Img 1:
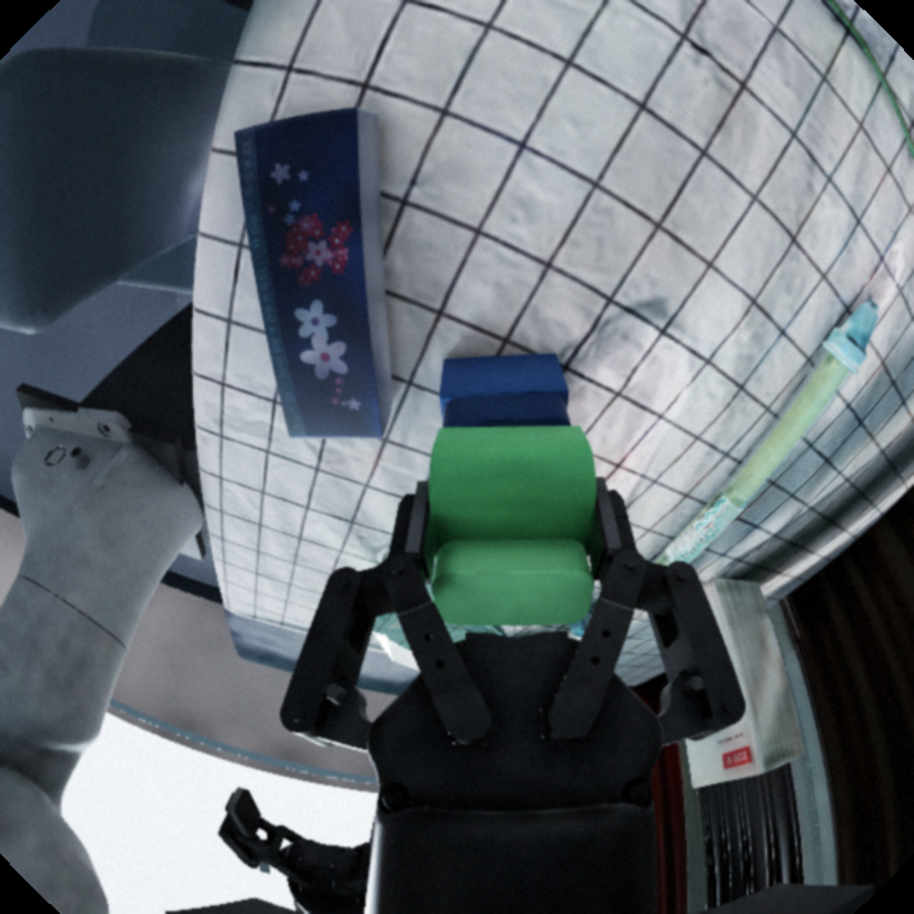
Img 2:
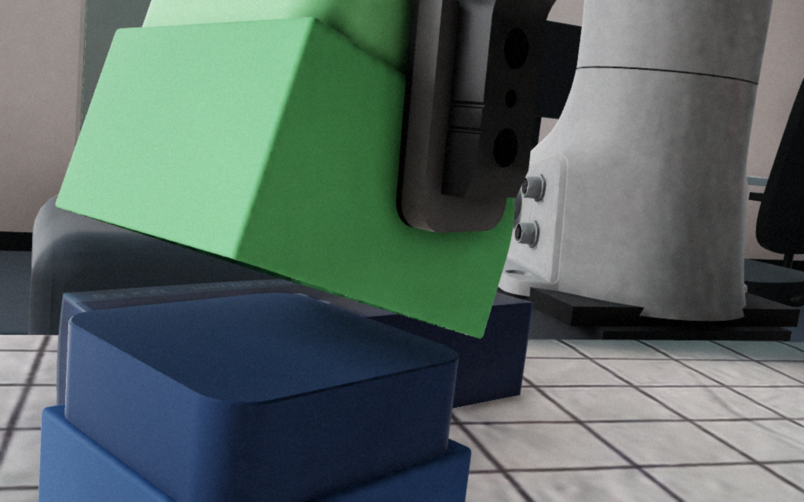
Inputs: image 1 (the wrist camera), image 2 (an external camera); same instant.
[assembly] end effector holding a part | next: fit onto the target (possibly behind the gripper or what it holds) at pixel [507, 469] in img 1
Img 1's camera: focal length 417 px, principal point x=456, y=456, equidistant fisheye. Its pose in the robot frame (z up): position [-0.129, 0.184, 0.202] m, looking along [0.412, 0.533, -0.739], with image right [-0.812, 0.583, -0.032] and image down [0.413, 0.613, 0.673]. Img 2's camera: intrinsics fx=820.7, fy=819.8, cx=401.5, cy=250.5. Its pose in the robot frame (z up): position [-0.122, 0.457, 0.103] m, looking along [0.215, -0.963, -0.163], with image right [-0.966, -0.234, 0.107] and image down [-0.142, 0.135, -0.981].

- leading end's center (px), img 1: x=510, y=489
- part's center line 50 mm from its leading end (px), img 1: x=513, y=556
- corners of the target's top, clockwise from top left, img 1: x=438, y=423, x=574, y=416, x=563, y=506, x=452, y=511
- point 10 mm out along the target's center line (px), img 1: x=509, y=484
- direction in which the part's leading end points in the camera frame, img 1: [0.08, -0.42, 0.91]
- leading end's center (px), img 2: x=269, y=273
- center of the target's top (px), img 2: x=266, y=335
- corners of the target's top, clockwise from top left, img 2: x=51, y=313, x=291, y=289, x=478, y=356, x=225, y=411
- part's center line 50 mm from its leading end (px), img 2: x=346, y=36
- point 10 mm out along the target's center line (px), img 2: x=271, y=286
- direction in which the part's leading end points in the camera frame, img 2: [-0.30, 0.95, -0.08]
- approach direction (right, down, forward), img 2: [-0.11, 0.98, 0.16]
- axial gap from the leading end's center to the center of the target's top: 13 mm
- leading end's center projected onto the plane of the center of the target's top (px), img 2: x=264, y=336
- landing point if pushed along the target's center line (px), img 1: x=508, y=470
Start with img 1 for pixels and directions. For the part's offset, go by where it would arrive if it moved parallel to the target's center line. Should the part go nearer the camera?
Yes
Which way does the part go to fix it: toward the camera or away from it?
Toward the camera, 1 mm.
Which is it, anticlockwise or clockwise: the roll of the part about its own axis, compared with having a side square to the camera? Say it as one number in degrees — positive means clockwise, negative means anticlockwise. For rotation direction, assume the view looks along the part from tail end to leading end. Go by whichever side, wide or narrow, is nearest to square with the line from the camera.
3
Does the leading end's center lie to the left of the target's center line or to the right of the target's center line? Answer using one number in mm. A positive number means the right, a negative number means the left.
0
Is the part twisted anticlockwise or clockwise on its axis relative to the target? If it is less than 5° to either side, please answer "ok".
ok
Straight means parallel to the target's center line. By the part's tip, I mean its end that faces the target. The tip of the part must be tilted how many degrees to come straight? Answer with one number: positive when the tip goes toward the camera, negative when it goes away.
+18°
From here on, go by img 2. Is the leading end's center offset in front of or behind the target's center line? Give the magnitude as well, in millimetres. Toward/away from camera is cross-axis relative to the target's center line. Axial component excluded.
in front, 1 mm
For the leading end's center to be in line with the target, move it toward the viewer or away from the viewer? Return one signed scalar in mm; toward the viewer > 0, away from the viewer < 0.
-1
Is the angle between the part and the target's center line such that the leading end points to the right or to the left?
left
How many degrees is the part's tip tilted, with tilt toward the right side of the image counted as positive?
-13°
